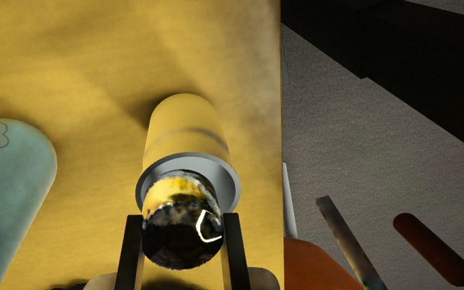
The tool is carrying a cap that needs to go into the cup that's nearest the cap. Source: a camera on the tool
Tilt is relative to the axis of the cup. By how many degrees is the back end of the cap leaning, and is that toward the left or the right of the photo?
2°, toward the right.
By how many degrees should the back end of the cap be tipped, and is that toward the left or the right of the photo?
2°, toward the left.
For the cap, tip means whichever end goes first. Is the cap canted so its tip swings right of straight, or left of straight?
Left
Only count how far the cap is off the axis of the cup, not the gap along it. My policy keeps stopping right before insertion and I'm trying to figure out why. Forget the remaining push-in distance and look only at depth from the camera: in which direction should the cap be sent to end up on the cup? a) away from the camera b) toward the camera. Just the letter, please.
a
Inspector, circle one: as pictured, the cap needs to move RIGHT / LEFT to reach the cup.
Right
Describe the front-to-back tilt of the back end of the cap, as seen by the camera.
Leaning toward the camera
